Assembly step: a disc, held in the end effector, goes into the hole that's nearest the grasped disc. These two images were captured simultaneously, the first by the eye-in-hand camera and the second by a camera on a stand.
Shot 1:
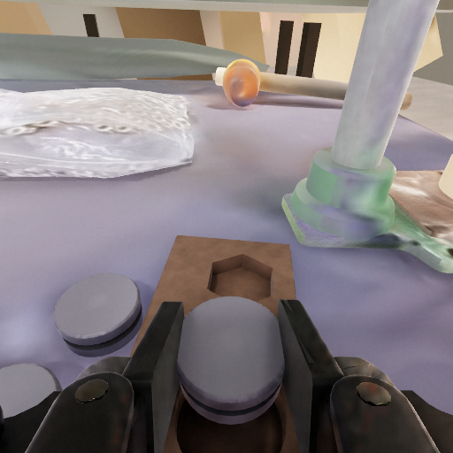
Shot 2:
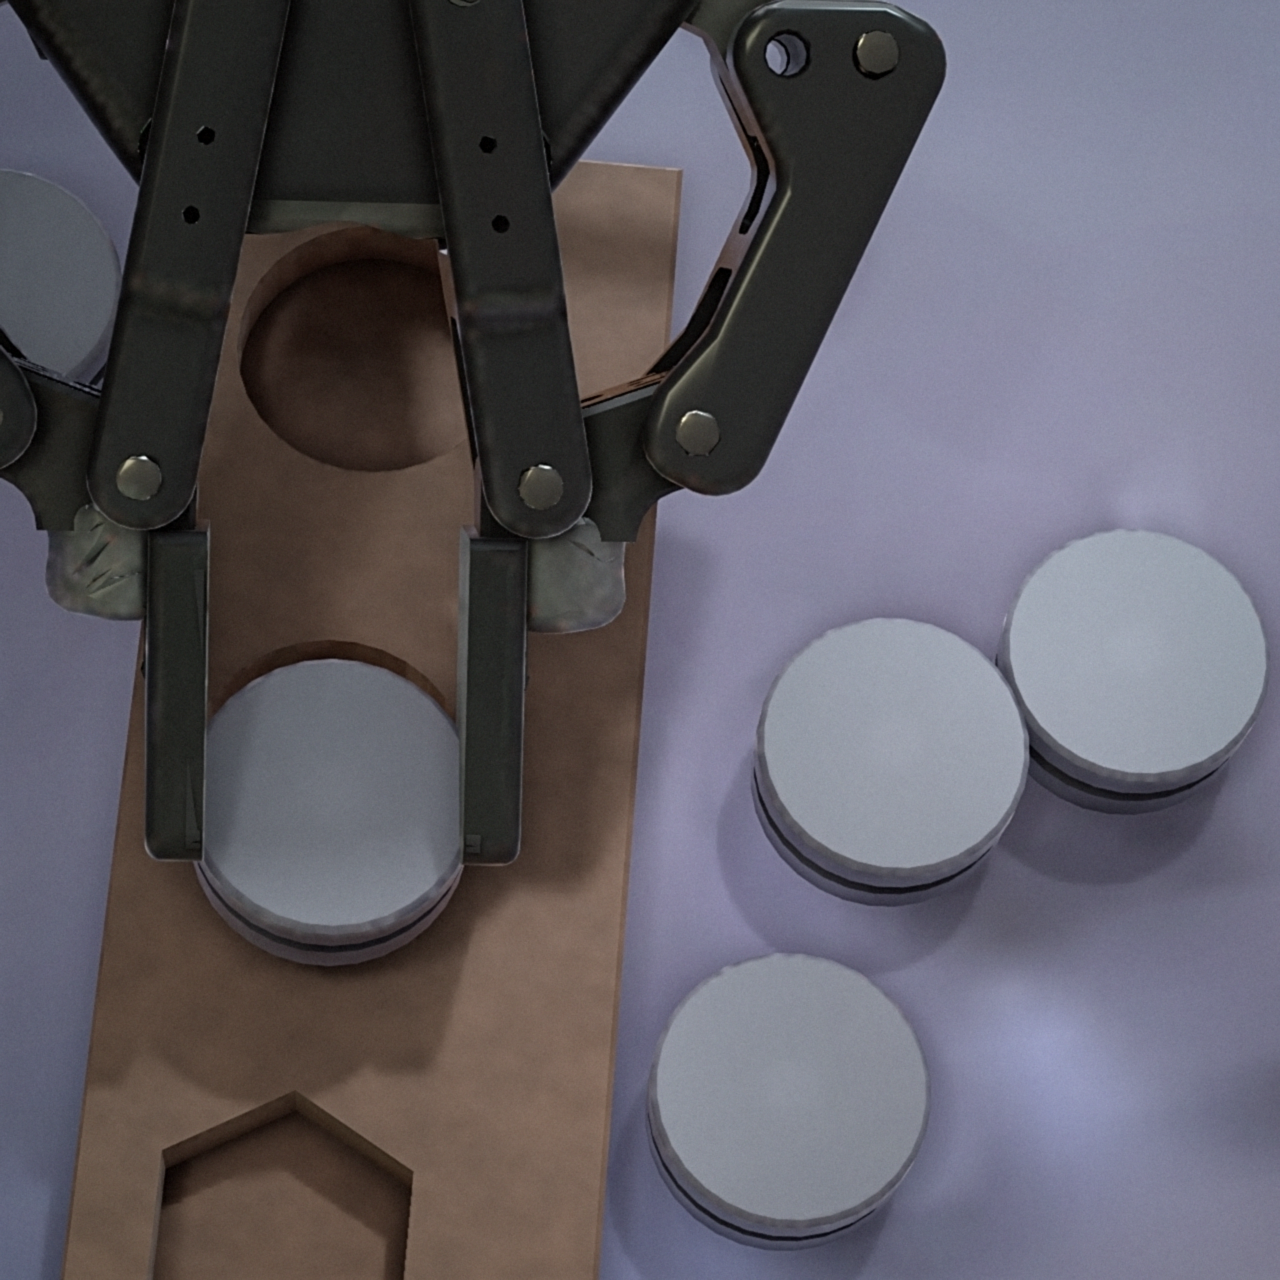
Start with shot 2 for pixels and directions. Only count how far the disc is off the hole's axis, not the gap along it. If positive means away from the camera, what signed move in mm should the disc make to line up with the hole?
+10 mm

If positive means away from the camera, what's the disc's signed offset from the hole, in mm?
-10 mm

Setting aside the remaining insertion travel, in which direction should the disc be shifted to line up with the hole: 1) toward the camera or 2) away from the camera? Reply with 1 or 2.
2

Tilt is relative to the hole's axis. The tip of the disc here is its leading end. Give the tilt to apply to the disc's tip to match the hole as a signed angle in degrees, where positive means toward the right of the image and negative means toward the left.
+2°

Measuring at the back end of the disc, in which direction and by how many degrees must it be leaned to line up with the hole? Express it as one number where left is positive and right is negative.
+2°
